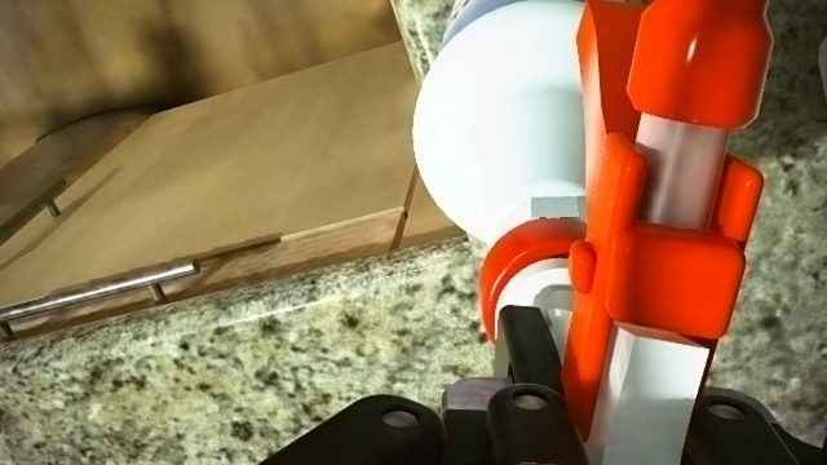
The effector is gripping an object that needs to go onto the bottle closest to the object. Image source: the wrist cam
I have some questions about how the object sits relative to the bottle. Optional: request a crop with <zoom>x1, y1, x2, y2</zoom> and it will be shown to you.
<zoom>300, 95, 670, 465</zoom>
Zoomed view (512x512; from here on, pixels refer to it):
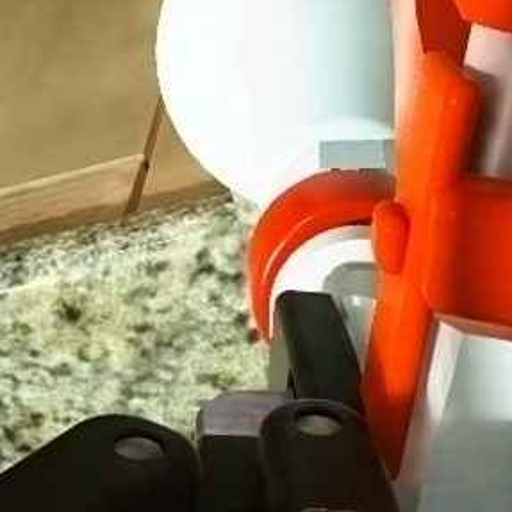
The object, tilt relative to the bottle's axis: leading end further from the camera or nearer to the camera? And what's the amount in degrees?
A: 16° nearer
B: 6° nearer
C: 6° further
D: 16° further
C
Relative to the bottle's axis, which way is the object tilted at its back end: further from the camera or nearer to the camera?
nearer
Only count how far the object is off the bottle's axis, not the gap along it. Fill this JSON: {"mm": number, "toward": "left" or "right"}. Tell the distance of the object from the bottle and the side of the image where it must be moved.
{"mm": 1.1, "toward": "right"}
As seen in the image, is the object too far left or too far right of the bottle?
Too far left
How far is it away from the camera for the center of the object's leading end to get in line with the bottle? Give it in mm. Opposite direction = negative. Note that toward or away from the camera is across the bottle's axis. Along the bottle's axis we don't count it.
-3.3
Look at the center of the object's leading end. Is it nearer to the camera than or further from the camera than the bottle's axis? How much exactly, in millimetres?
further, 3.3 mm
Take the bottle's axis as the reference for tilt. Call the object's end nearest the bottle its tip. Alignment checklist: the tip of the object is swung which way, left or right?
left
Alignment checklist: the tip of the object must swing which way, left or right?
right
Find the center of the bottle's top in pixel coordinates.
(350, 237)
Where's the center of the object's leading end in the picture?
(345, 262)
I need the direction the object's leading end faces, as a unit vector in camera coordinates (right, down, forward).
[0.02, -0.33, 0.94]
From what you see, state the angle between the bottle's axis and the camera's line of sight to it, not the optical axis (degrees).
29°
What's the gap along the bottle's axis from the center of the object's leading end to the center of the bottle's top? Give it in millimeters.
2.6 mm
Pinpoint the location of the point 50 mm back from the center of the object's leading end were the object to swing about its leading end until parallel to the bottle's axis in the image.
(357, 452)
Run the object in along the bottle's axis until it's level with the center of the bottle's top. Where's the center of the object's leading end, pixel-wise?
(345, 254)
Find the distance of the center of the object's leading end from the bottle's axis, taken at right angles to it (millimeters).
3.4 mm
